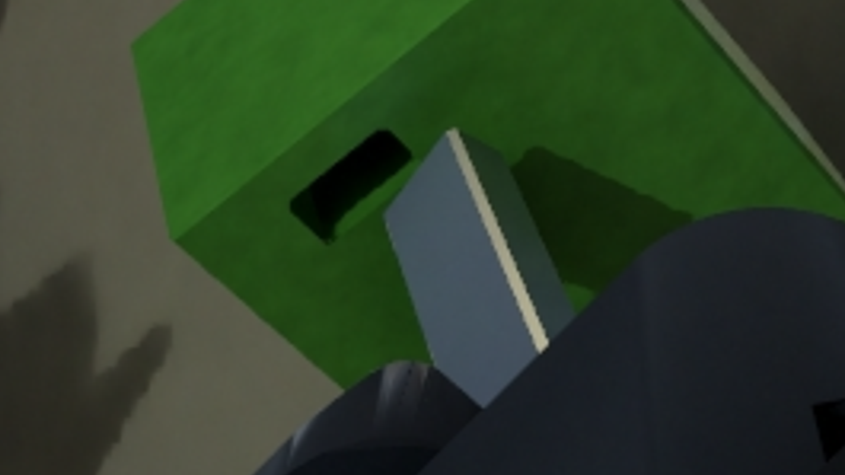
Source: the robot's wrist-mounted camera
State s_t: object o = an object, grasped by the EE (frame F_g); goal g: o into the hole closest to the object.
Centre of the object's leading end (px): (440, 185)
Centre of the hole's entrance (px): (355, 186)
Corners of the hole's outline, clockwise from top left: (283, 205), (383, 124), (426, 166), (327, 246)
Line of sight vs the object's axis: 35.7°
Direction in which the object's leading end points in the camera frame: [-0.22, -0.44, 0.87]
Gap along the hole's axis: 4.7 mm
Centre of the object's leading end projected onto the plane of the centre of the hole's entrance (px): (428, 159)

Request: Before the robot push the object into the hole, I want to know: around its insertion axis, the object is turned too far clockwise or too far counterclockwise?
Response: Too far counterclockwise

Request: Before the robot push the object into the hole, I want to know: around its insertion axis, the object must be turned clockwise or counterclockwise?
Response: Clockwise

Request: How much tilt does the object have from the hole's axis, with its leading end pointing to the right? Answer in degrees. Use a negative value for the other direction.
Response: 0.9

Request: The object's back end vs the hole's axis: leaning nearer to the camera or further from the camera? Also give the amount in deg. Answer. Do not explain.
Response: 0.3° further
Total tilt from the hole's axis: 0.9°
